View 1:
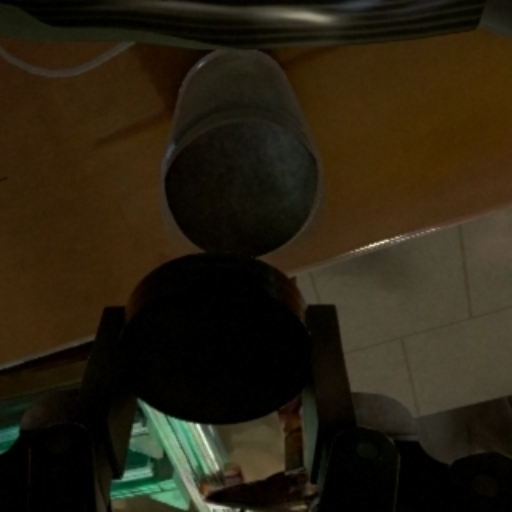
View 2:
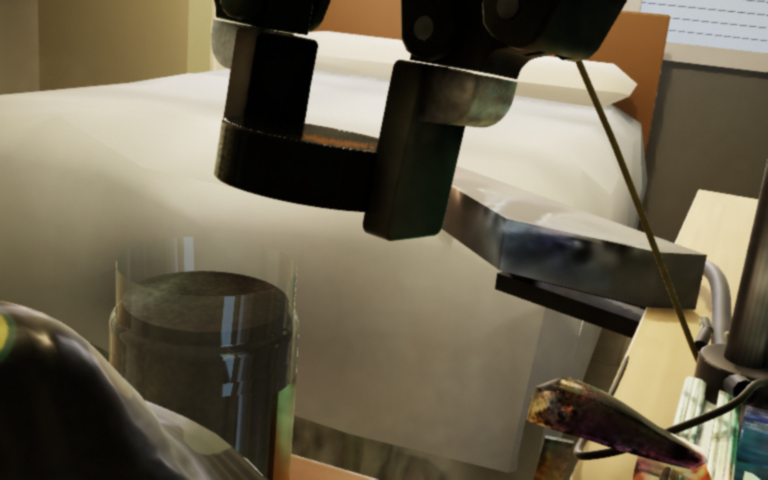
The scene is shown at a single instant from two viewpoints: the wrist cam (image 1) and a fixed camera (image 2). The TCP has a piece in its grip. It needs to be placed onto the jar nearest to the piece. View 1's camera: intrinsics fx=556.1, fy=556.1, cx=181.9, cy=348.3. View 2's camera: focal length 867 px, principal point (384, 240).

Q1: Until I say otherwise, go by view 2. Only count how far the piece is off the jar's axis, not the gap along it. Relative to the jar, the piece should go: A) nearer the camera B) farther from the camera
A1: A
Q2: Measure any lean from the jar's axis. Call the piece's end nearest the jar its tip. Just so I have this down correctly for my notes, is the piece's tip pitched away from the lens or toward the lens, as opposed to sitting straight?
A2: Toward
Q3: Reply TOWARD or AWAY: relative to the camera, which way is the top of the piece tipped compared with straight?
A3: AWAY
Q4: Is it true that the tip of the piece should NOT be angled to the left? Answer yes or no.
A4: yes
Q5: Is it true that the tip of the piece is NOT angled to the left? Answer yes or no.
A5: no
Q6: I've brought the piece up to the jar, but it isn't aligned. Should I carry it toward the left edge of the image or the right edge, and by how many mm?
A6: The left edge, 22.0 mm
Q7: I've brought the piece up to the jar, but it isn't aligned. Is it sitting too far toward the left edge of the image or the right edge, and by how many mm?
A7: The right edge, 22.0 mm
